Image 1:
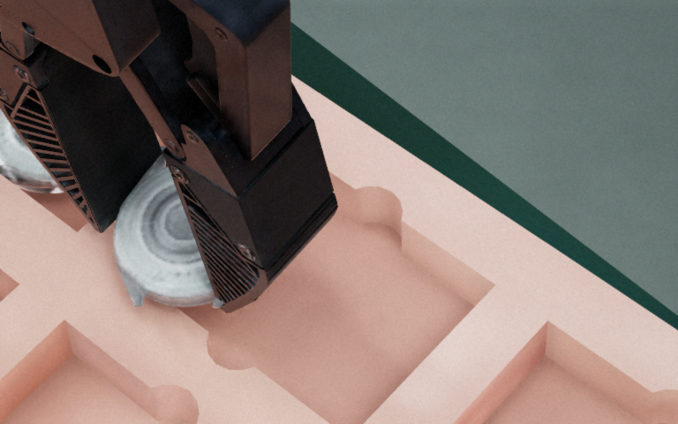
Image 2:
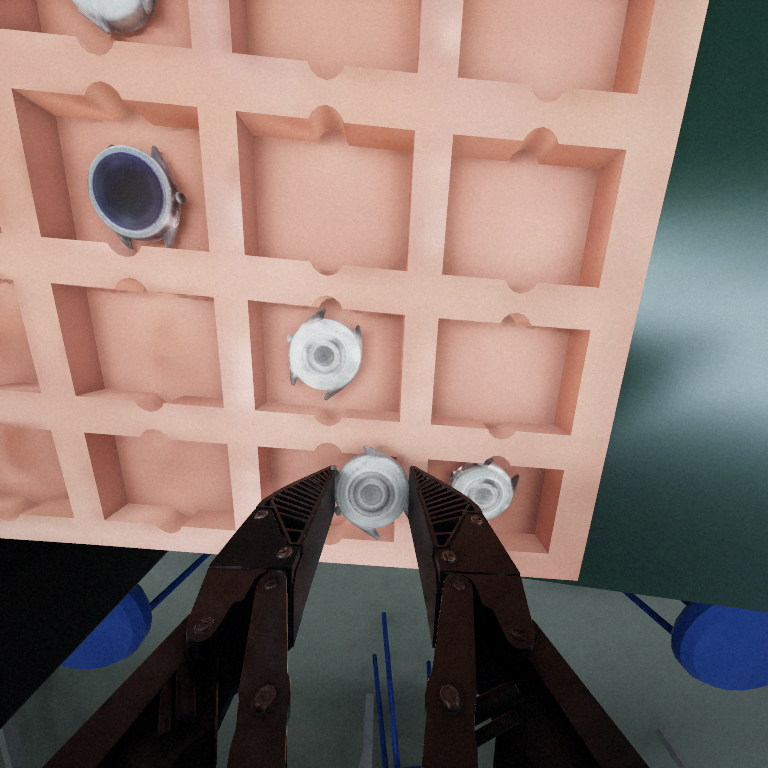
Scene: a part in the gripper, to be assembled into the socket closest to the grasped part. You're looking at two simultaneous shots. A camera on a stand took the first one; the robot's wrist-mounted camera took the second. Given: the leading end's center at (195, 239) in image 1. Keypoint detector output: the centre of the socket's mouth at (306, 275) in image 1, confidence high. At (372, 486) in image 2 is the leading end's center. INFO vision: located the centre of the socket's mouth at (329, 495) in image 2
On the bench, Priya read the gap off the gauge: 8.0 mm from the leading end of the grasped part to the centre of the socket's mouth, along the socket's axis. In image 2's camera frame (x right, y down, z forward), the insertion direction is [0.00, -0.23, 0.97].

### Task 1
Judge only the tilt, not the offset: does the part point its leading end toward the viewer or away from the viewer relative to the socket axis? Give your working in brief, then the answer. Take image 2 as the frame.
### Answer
If it were straight, the part would be seen about 35° from end-on
It's seen about 24° from end-on
Its back end leans 35 - 24 = 11° toward the viewer, so its leading end points away from the viewer
So: Away

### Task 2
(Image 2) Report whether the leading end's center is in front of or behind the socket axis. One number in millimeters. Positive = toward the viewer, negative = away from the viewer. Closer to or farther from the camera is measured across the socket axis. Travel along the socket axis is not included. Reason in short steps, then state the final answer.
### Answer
Image 2: leading end at (372, 486), socket at (329, 495)
Image 1: leading end at (195, 239), socket at (306, 275)
Let g be the gap along the axis, d the offset away from image 2's camera, and s the offset to the right in image 2
s ≈ 24.2 mm
In image 2 it looks -11.0 mm out along the axis: 0.61 g + 0.78 d - 0.09 s = -11.0
In image 1 it looks -28.4 mm across the axis (right is positive): 0.82 d - 0.58 s = -28.4
Solving: g = 7.9 mm, d = -17.5 mm
So: 17.5
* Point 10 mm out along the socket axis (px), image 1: (304, 252)
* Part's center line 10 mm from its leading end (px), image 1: (187, 221)
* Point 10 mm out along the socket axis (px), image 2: (325, 507)
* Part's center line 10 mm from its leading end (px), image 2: (371, 494)
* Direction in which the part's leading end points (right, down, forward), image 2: [0.00, -0.05, 1.00]
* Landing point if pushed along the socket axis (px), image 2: (372, 478)
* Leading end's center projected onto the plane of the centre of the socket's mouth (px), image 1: (198, 258)
